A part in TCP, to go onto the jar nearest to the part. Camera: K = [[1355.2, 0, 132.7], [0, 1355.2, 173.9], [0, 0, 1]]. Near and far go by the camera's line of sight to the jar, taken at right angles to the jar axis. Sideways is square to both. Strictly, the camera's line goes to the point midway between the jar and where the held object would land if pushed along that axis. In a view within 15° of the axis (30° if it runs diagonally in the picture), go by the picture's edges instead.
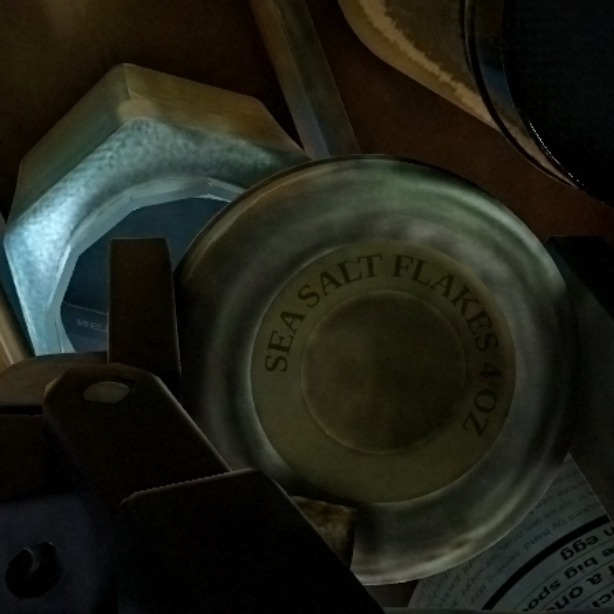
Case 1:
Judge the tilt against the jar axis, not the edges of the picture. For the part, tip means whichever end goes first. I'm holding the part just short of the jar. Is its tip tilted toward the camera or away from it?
Away from the camera.
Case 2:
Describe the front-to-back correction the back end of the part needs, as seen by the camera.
Leaning away from the camera
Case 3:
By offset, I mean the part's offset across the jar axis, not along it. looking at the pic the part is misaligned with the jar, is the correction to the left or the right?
to the left
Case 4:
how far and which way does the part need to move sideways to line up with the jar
18 mm left
